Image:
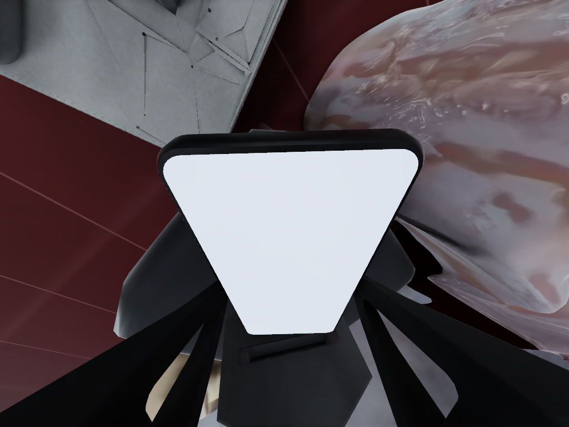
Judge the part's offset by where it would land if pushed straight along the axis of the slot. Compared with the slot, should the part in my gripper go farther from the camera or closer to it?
It should go closer to the camera.

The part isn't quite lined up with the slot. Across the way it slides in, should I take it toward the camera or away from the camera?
toward

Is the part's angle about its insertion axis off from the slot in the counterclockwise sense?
No.

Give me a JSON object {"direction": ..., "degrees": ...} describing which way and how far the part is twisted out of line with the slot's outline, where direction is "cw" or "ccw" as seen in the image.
{"direction": "cw", "degrees": 10}

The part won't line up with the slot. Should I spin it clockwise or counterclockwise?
Spin it 10° counterclockwise.

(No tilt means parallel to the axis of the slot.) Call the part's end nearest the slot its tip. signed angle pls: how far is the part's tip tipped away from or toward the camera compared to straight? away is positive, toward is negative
+12°

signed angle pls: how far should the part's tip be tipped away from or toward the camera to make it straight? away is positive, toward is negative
-12°
